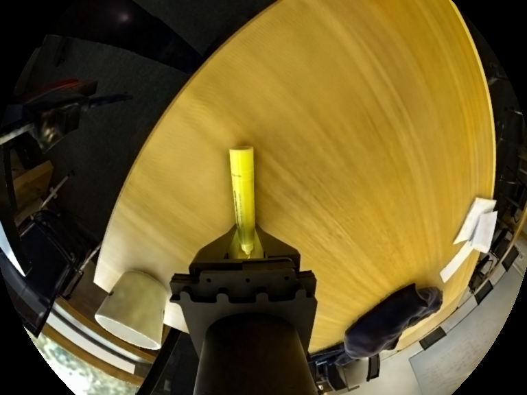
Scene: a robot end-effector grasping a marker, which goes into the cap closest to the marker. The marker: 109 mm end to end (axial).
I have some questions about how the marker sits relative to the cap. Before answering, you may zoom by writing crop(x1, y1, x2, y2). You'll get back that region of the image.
crop(190, 210, 290, 310)
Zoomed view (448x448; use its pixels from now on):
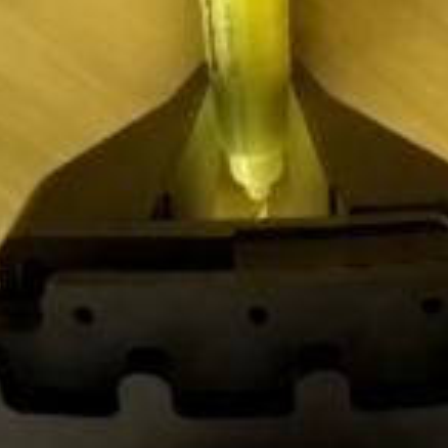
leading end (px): [259, 197]
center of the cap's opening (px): [232, 202]
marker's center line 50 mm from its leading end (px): [244, 17]
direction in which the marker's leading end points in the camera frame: [0.01, 0.89, 0.45]
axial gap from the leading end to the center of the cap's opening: 0.0007 m
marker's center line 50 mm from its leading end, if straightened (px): [243, 18]
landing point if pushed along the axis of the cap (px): [259, 200]
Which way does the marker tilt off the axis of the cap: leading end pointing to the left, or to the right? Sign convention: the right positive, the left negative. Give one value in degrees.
0
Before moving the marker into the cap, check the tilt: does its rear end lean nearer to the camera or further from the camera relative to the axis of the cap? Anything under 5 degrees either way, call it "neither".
neither
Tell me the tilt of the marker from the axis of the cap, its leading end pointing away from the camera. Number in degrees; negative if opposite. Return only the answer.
-1
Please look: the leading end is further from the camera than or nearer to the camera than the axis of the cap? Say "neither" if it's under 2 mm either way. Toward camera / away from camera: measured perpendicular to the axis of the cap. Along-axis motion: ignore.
neither
